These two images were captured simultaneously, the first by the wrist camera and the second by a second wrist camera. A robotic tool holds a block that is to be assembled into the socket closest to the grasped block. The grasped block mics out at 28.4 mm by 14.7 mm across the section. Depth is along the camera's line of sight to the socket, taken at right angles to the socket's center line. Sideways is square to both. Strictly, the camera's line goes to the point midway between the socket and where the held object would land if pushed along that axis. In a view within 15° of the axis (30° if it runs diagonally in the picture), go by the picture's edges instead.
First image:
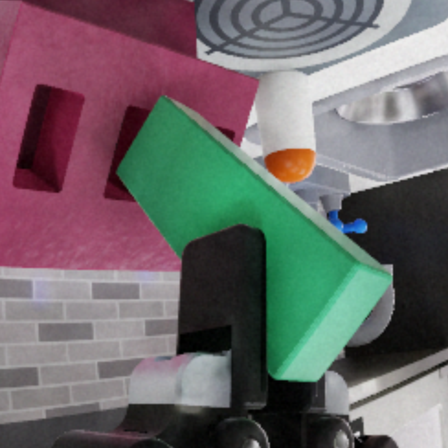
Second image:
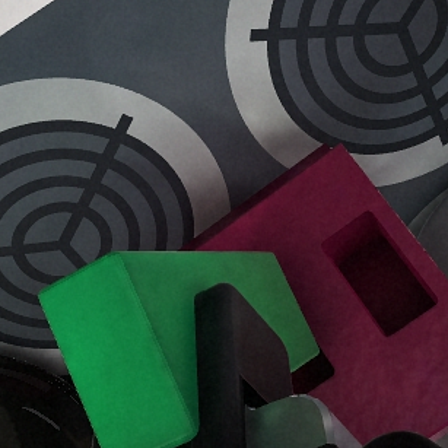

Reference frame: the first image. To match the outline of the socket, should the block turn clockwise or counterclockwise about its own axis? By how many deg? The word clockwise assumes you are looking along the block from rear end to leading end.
Counterclockwise, 11°
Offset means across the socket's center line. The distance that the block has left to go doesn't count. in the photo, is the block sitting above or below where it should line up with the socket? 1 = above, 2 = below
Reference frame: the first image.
1
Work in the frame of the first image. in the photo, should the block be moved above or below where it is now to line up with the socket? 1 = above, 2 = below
2
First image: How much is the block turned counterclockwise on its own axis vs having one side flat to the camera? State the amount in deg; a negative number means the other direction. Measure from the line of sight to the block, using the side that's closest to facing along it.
+18
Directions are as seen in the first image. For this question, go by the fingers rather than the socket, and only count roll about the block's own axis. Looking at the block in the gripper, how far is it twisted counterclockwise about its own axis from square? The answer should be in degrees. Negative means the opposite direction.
-1
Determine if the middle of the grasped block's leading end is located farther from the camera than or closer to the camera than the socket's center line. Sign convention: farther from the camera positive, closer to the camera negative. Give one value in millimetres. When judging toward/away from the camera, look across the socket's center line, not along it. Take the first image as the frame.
+1.8
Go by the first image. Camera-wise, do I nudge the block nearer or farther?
nearer
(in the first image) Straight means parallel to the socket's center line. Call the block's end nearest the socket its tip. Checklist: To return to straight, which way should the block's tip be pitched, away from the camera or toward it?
The tip should be pitched 5° toward the camera.
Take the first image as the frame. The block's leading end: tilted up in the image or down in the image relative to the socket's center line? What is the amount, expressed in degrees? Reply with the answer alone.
Up, 13°
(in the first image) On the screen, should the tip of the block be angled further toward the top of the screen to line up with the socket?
No
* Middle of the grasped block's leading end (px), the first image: x=155, y=141
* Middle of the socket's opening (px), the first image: x=135, y=155
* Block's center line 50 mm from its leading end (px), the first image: x=235, y=225
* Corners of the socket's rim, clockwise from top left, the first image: x=127, y=104, x=168, y=114, x=144, y=203, x=102, y=198
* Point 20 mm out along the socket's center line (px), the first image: x=172, y=173
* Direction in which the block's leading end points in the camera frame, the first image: [-0.52, -0.43, 0.73]
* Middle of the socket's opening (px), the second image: x=278, y=341
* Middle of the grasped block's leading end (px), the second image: x=272, y=312
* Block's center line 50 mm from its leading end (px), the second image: x=206, y=333
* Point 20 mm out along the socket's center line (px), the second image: x=256, y=330
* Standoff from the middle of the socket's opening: 3.7 mm
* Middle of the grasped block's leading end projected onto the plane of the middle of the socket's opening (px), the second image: x=275, y=315
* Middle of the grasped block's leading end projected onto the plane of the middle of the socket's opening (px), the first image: x=148, y=138
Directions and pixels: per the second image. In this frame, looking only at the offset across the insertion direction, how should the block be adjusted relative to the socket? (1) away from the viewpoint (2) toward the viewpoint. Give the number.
2
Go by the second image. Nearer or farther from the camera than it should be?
farther
